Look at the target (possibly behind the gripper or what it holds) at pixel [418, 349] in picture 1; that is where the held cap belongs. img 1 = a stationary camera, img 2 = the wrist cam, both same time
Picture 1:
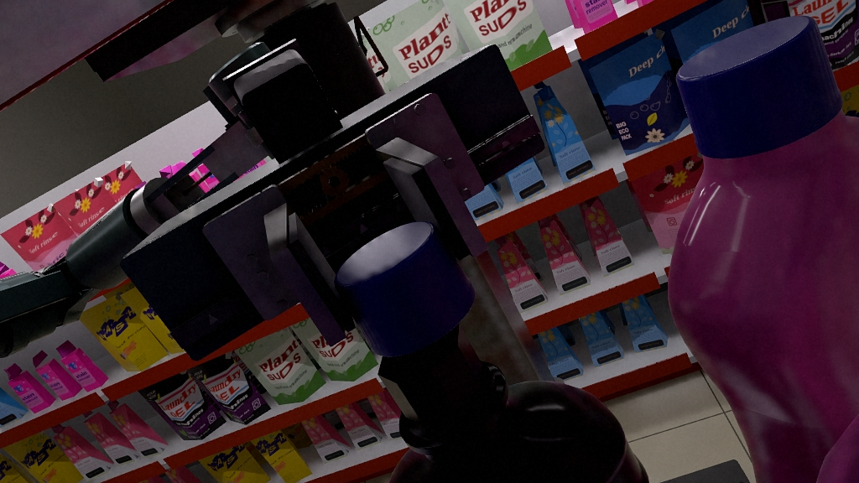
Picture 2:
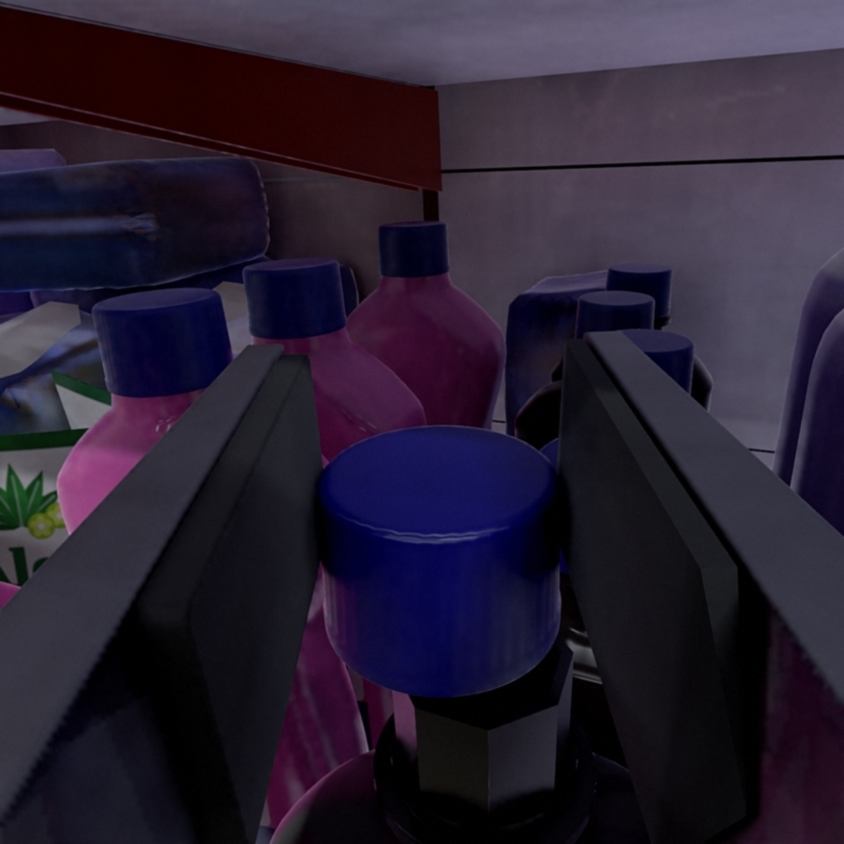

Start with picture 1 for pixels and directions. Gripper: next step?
Shift the held cap 4.8 mm left. Then slide it straight on.
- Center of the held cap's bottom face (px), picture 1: (422, 316)
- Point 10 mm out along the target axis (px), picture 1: (399, 317)
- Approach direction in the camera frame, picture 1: [0.46, 0.82, 0.35]
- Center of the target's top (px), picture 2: (481, 653)
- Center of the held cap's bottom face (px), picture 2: (441, 607)
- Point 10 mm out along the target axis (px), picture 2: (480, 588)
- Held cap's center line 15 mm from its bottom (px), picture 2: (438, 501)
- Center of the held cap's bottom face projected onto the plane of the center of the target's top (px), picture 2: (443, 653)
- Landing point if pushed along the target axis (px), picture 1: (435, 339)
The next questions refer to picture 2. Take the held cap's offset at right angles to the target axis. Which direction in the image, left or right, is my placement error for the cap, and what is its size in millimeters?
Left, 4.8 mm
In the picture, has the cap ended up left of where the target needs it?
Yes
